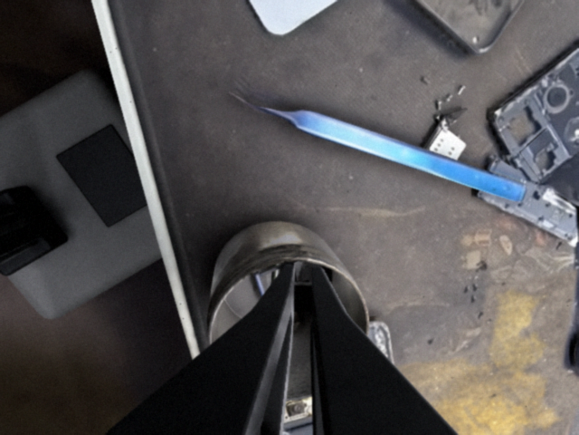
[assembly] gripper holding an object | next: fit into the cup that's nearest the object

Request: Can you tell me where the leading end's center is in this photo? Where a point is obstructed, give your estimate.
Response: (302, 294)

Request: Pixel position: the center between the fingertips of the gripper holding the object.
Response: (303, 280)

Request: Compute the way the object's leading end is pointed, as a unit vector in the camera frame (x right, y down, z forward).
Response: [0.02, 0.02, 1.00]

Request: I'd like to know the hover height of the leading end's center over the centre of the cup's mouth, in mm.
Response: 1.6

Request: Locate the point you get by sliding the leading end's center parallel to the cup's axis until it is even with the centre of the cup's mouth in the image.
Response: (302, 292)

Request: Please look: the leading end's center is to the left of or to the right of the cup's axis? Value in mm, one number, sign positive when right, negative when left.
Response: 8.1

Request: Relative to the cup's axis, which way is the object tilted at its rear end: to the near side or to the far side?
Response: Near side

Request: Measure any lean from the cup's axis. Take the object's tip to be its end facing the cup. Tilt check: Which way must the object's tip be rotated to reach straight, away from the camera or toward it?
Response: The tip must be rotated 15° toward the camera.

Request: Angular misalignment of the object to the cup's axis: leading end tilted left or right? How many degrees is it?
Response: 4 degrees right

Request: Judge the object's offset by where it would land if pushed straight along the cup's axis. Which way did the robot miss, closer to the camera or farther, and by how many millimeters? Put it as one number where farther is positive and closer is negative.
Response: -13.4 mm

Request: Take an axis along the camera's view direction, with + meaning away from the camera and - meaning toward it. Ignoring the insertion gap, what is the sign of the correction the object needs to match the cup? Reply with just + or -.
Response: +
